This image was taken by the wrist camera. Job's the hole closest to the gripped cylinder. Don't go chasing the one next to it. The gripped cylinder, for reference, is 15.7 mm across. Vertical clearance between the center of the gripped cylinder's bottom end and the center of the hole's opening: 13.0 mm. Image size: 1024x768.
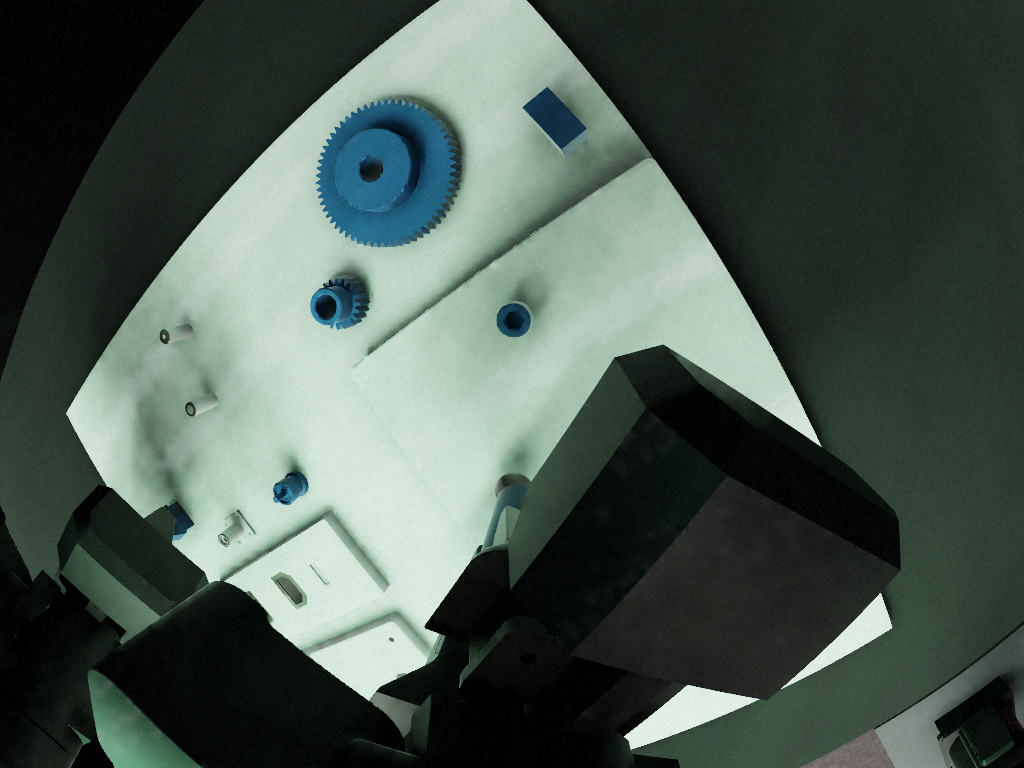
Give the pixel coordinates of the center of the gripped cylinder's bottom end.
(516, 501)
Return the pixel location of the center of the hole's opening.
(514, 491)
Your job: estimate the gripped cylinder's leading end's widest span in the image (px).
40 px
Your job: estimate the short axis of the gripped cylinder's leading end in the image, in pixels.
34 px
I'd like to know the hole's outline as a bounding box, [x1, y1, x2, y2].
[495, 473, 534, 509]
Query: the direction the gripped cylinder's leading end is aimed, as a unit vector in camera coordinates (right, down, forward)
[0.12, -0.29, 0.95]
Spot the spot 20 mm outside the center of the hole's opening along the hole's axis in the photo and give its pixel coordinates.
(505, 513)
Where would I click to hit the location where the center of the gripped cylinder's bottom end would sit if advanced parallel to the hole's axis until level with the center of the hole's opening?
(522, 487)
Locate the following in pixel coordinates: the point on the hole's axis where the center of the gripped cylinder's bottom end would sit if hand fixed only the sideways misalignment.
(509, 505)
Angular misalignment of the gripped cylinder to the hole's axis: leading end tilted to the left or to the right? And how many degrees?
Left, 3.7 degrees
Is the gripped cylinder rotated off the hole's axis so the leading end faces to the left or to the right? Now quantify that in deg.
Left, 3.7 degrees
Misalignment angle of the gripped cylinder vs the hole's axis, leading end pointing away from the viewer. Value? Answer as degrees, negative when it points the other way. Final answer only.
-1.6
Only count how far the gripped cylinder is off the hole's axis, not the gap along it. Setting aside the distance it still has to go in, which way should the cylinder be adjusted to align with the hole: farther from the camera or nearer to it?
Farther
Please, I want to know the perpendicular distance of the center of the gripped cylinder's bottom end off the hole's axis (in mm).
3.7 mm
